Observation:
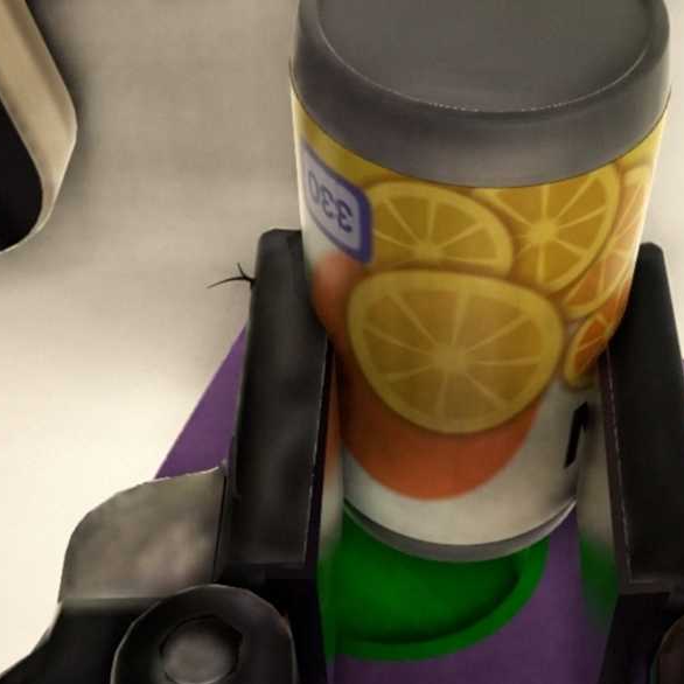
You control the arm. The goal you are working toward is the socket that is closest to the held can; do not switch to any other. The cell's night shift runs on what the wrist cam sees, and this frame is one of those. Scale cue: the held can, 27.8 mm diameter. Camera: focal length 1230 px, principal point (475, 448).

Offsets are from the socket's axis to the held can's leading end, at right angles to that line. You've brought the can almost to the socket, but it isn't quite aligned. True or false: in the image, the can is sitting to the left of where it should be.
False

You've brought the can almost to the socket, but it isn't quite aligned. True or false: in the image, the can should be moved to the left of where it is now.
True

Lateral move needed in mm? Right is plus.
-5.8 mm

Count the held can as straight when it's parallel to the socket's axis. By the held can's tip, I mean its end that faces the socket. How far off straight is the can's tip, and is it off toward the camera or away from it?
4°, away from the camera

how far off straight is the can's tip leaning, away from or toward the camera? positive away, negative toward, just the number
+4°

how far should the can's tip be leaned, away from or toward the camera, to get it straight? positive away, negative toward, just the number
-4°

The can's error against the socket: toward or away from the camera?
Away

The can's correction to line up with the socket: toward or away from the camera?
Toward
